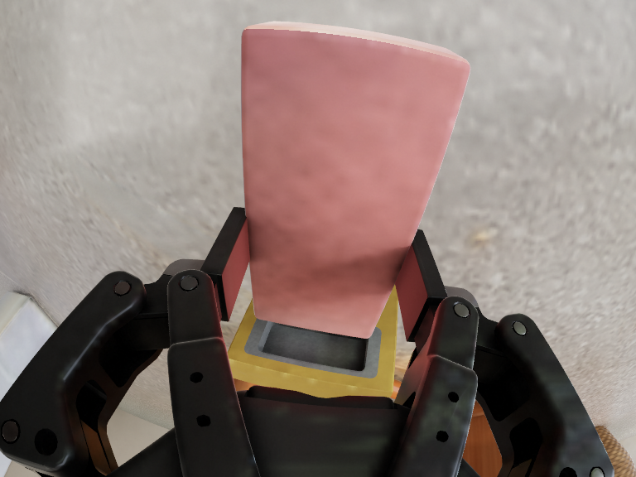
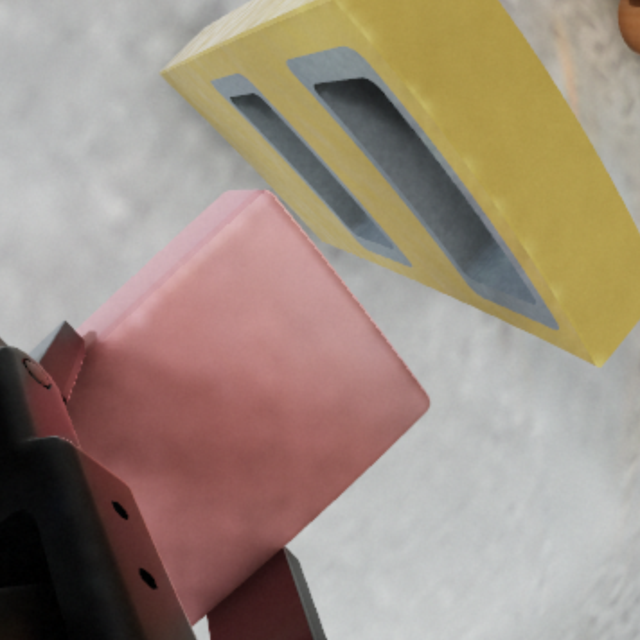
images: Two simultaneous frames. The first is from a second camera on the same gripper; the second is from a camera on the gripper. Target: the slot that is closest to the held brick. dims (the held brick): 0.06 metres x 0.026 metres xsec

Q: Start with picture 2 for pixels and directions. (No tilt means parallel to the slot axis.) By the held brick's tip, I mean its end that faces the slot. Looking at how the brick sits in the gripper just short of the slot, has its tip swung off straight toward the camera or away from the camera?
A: Its tip has swung 5° away from the camera.

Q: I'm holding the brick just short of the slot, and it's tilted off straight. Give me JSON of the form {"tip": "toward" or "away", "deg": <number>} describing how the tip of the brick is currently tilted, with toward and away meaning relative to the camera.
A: {"tip": "away", "deg": 5}

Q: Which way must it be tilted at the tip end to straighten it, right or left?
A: left
